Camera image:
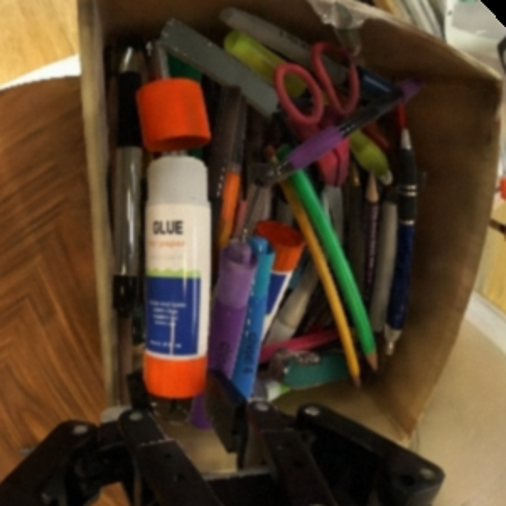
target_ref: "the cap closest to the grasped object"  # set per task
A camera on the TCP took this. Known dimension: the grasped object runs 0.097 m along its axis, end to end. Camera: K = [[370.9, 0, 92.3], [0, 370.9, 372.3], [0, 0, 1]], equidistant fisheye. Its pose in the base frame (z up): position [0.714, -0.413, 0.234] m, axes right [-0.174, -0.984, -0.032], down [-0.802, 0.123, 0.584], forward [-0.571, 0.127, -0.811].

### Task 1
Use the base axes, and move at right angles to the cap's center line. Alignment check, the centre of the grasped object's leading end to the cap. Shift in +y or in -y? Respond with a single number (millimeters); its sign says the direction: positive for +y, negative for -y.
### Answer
-1.8
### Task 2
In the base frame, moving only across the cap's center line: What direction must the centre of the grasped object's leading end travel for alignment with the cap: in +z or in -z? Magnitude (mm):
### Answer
Unclear from this view: probably between 4.0 mm -z and 7.0 mm +z. A closer look or another angle would help.
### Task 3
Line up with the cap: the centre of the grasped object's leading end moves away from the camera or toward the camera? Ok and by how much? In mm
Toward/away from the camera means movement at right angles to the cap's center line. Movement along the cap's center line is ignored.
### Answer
Hard to tell from this view: somewhere between 5.0 mm toward and 8.0 mm away. I'd look again from closer, or from another side.
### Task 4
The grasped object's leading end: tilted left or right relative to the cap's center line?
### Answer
Right
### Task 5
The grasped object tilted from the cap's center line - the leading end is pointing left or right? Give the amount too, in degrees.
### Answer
Right, 6°
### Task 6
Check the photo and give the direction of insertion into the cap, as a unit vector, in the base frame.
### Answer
[0.96, 0.00, -0.28]
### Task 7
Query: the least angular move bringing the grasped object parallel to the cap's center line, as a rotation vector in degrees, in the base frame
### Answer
[2, -4, 7]
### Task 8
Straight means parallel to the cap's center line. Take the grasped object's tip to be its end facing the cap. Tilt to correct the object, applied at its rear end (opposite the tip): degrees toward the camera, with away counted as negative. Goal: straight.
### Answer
-5°
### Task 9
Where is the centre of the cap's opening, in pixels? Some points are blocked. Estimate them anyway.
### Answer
(177, 144)
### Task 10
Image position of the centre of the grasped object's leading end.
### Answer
(176, 162)
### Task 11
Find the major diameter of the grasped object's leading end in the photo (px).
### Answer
54 px
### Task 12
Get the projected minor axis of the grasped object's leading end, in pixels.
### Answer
14 px
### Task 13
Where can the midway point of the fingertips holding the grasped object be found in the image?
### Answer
(172, 390)
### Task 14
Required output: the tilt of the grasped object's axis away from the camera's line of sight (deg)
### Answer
74°
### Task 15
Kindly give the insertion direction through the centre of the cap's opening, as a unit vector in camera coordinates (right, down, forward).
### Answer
[-0.16, -0.93, -0.32]
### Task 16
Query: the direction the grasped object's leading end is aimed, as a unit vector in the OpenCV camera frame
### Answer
[-0.03, -0.96, -0.27]
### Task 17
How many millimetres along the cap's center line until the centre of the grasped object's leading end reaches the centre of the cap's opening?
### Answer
7.9 mm
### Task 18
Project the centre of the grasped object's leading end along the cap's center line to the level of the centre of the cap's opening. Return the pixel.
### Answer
(173, 144)
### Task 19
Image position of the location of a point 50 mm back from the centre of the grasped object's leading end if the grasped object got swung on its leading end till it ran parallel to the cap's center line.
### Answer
(193, 279)
